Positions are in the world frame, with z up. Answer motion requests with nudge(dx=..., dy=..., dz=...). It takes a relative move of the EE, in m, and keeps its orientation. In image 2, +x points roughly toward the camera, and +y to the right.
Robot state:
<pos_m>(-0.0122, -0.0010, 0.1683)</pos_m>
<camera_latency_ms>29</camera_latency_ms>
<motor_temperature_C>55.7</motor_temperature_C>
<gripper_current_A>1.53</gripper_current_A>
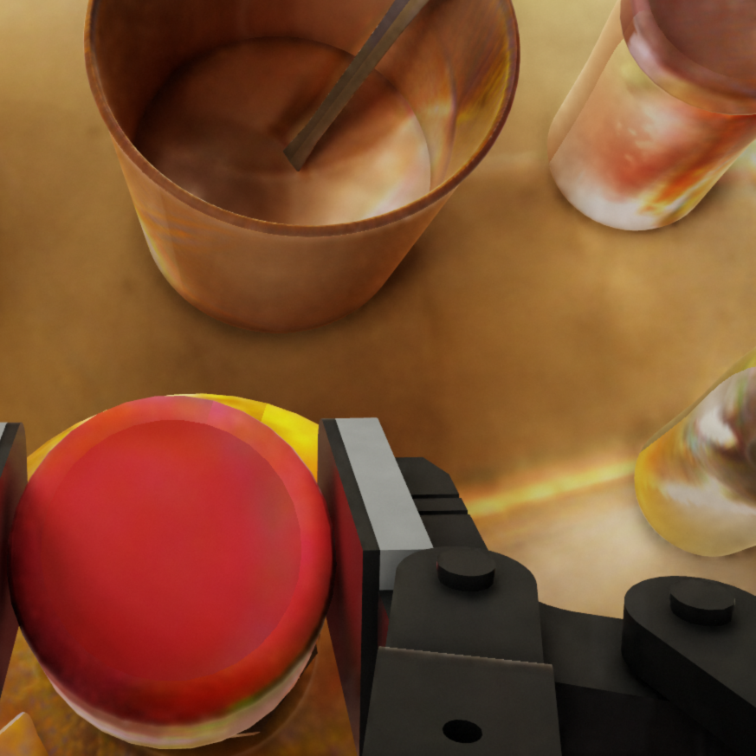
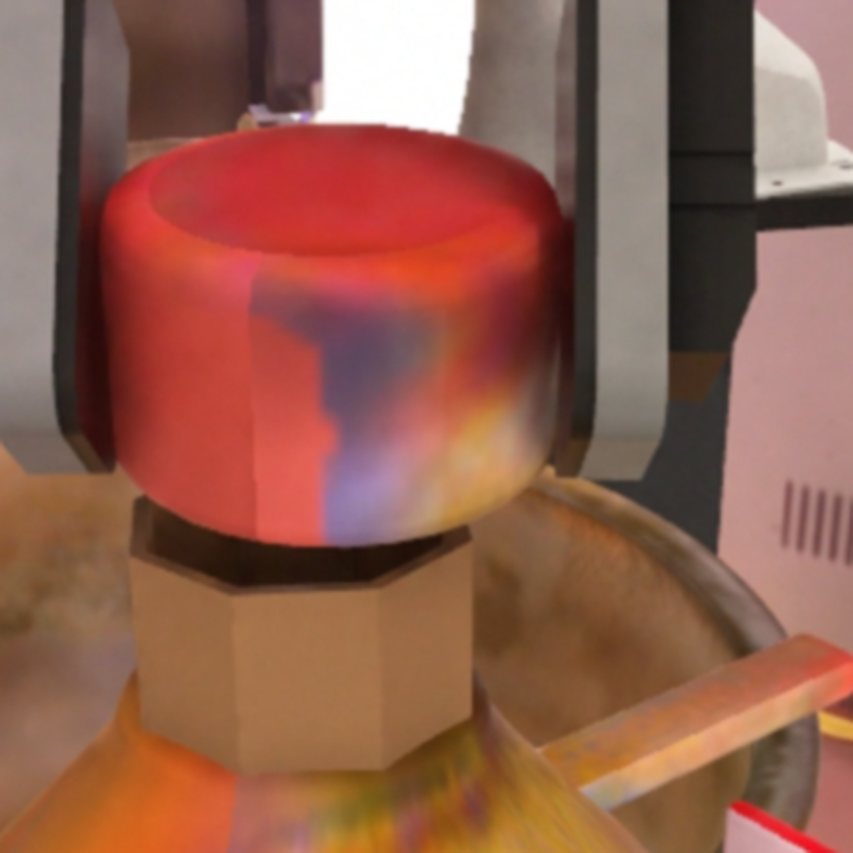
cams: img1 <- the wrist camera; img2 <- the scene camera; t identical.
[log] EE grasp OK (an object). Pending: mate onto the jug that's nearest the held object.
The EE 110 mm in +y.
nudge(dx=0.0000, dy=0.1100, dz=0.0000)
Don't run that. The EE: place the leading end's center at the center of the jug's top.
nudge(dx=-0.0022, dy=-0.0034, dz=-0.0077)
